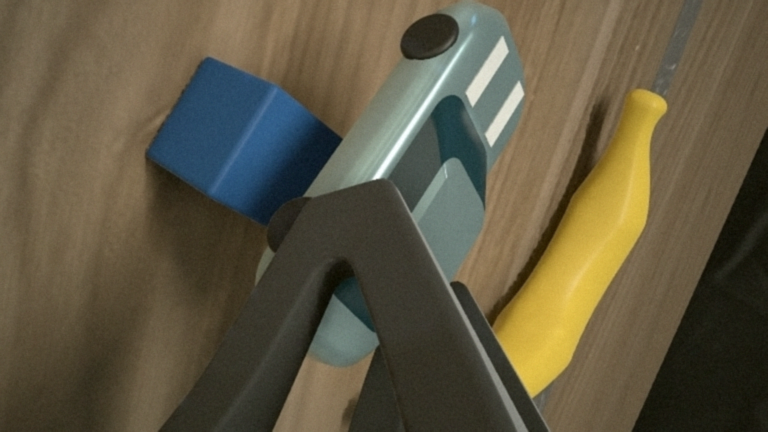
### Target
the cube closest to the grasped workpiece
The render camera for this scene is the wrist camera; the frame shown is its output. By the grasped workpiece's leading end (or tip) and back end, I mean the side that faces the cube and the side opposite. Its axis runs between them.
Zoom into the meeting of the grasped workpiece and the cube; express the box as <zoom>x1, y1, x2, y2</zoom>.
<zoom>170, 0, 590, 420</zoom>
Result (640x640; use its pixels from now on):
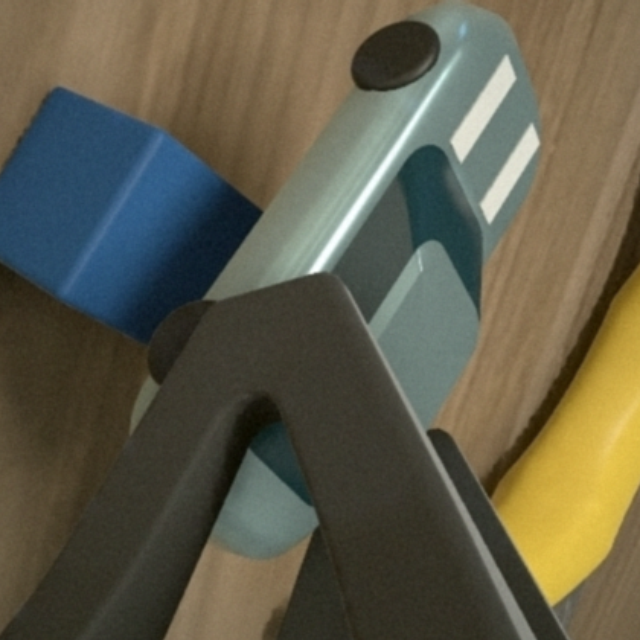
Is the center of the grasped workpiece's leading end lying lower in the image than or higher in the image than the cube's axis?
Higher
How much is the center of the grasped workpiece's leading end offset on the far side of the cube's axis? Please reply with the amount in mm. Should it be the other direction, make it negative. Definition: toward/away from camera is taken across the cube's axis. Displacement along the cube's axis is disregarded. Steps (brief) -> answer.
Leading end at (318, 260), cube at (172, 254)
Gap along the axis ≈ 19.5 mm
Pushed straight on, it lands at (218, 213)
Its miss has a component of 22.5 px away from the camera
Scale that way ≈ 5.32 px/mm
Offset = 22.5 / 5.32 = 4.2 mm
=> +4.2
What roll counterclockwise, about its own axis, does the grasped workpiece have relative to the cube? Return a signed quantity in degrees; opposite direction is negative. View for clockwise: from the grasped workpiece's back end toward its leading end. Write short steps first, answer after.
Across its leading end, its midline runs from (208, 423) to (416, 115)
Matched to the cube, that would run from (232, 439) to (400, 90)
So it's rolled about 12° clockwise
=> -12
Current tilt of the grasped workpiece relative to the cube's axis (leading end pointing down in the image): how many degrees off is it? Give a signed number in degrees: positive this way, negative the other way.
+6
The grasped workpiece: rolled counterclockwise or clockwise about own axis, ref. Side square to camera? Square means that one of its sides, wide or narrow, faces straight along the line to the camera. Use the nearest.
Clockwise
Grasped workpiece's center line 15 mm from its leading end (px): (413, 291)
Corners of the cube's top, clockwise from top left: (161, 124), (273, 213), (182, 367), (54, 302)
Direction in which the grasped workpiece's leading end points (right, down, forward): [-0.75, -0.28, 0.60]
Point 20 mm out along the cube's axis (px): (273, 308)
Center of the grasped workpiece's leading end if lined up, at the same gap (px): (270, 307)
